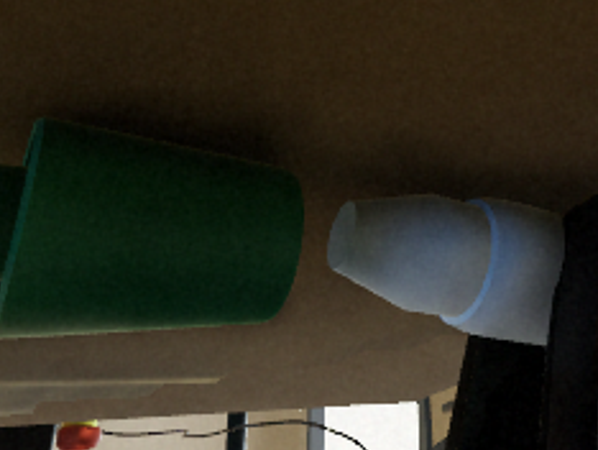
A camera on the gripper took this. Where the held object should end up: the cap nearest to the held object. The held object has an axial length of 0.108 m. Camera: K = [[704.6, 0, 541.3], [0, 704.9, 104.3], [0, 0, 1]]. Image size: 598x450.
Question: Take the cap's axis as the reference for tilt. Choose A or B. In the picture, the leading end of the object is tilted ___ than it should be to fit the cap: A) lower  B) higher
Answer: B

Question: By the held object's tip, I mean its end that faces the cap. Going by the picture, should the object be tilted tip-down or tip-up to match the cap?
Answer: tip-down

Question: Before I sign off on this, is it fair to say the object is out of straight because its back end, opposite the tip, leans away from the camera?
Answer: No

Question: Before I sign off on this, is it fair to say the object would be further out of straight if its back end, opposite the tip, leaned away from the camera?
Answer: No

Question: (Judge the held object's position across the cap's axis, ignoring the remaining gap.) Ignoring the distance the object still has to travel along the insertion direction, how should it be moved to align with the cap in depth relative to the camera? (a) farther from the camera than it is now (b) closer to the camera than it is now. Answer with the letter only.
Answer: b

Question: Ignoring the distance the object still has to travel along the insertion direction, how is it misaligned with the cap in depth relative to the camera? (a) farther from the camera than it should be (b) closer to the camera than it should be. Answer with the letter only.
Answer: a

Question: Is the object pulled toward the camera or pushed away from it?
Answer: pushed

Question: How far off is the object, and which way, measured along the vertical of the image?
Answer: 1.6 mm toward the top
